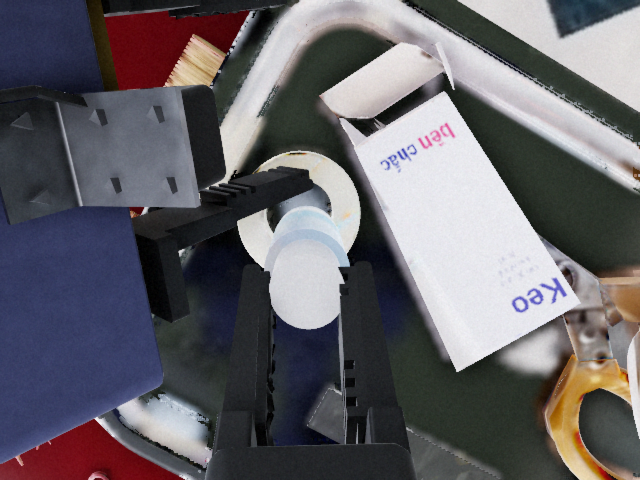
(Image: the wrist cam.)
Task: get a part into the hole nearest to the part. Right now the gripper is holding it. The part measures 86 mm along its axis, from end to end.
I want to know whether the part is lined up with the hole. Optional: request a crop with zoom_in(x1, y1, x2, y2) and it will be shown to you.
zoom_in(210, 110, 400, 300)
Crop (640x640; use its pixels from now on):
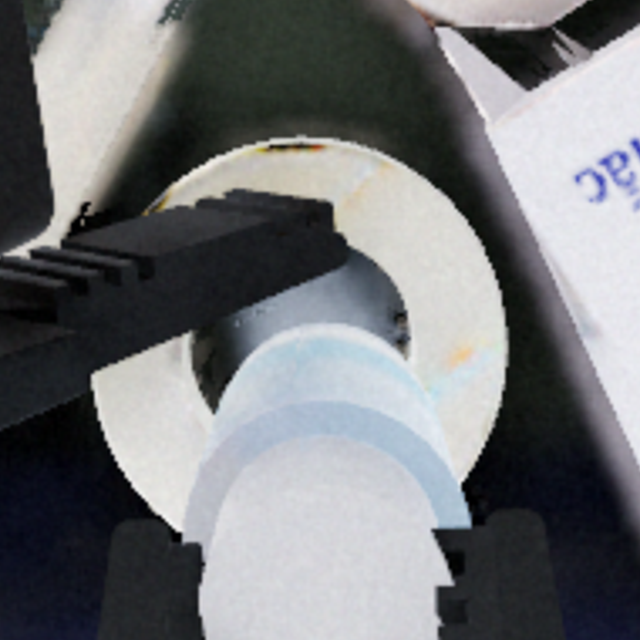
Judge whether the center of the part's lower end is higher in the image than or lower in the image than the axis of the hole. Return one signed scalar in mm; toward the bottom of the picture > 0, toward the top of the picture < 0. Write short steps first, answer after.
Leading end at (327, 426), hole at (298, 356)
Gap along the axis ≈ 28.6 mm
Pushed straight in, it lands at (325, 392)
Its miss has a component of 36.6 px toward the bottom of the picture
Scale that way ≈ 8.75 px/mm
Offset = 36.6 / 8.75 = 4.2 mm
So: 4.2
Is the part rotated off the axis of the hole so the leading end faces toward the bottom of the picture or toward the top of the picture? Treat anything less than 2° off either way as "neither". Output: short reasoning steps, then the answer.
Leading end at (327, 426)
50 mm back along its center line: (326, 513)
If it were straight, that would be at (332, 511)
The difference has a component of 2.4 px toward the bottom of the picture
At about 12.4 px/mm, that's 2.4 / 12.4 = 0.2 mm
Its tail end leans asin(0.2 / 50) = 0° that way
So: neither
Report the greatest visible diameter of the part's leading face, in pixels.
210 px
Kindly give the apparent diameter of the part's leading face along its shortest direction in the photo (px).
202 px
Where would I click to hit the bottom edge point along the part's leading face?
(327, 530)
